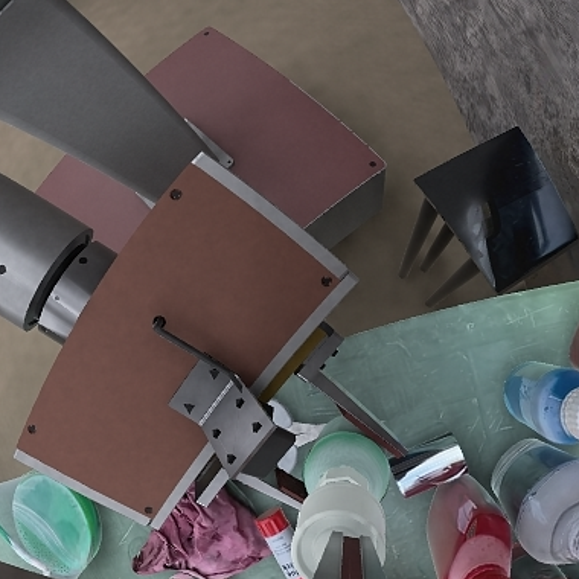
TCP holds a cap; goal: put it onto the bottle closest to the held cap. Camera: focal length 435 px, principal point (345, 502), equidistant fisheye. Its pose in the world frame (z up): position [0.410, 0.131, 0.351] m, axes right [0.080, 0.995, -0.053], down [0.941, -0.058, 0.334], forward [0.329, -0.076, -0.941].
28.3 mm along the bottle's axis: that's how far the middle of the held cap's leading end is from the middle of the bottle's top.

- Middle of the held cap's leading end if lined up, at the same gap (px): (335, 531)
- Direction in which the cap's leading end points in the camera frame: [0.04, -0.35, 0.94]

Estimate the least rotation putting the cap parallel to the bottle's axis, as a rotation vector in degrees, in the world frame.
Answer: [1, -1, 0]

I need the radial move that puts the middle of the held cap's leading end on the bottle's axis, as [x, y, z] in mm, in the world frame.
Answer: [3.6, -2.5, 0.0]
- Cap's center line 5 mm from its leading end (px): (341, 527)
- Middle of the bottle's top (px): (340, 504)

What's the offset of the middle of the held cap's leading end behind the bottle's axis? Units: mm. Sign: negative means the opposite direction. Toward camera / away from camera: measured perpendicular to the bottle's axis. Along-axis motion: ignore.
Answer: -4

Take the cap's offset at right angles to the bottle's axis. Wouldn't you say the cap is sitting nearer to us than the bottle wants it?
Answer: Yes
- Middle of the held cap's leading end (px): (341, 521)

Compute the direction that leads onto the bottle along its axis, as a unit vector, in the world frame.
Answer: [0.00, 0.00, -1.00]
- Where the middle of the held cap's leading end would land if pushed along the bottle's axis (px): (346, 496)
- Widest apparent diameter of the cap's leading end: 86 px
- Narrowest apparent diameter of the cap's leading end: 79 px
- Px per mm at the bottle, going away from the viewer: 2.2

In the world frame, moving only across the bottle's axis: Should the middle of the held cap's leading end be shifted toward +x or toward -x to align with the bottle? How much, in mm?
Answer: +x, 4 mm

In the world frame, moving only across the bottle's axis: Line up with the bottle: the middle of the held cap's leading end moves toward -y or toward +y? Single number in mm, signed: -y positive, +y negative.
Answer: 3
